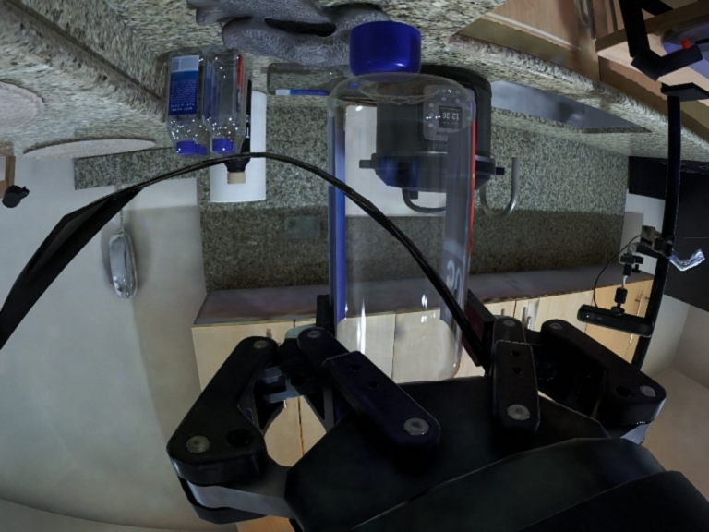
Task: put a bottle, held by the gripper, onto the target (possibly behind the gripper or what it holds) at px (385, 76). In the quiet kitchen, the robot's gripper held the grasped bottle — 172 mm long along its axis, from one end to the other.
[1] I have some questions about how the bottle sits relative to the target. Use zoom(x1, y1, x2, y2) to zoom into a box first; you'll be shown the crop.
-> zoom(300, 40, 570, 310)
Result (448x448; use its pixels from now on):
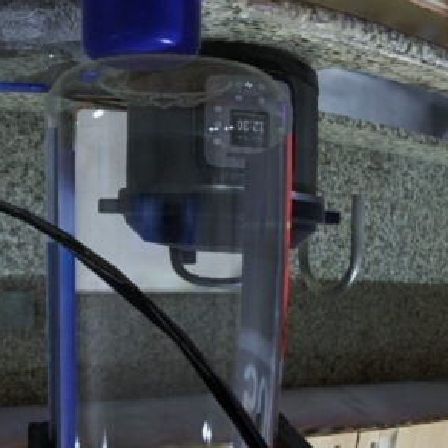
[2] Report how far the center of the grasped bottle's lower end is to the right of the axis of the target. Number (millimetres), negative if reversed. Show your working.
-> Leading end at (165, 76), target at (141, 60)
Gap along the axis ≈ 3.0 mm
Pushed straight on, it lands at (165, 66)
Its miss has a component of 23.9 px right
Scale that way ≈ 3.82 px/mm
Offset = 23.9 / 3.82 = 6.3 mm
Final answer: +6.3
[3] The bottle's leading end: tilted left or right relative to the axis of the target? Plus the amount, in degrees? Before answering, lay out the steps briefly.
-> Leading end at (165, 76)
50 mm back along its center line: (164, 259)
If it were straight, that would be at (162, 258)
The difference has a component of 2.7 px right
At about 3.74 px/mm, that's 2.7 / 3.74 = 0.7 mm
Its back end leans asin(0.7 / 50) = 1° that way, so its leading end points left
Final answer: 1° left
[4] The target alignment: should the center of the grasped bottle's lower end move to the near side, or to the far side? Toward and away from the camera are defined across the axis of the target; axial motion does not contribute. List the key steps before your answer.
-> Leading end at (165, 76), target at (141, 60)
Gap along the axis ≈ 3.0 mm
Pushed straight on, it lands at (165, 66)
Its miss has a component of 5.5 px to the far side
Scale that way ≈ 1.0 px/mm
Offset = 5.5 / 1.0 = 5.5 mm
Final answer: Near side
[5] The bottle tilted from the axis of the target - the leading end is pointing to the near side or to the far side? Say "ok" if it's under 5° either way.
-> ok
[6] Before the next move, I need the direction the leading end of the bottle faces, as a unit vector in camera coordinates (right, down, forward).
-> [0.00, -0.97, -0.25]
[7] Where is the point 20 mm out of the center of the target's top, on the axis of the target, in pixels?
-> (140, 133)
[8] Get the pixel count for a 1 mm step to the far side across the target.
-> 1.0
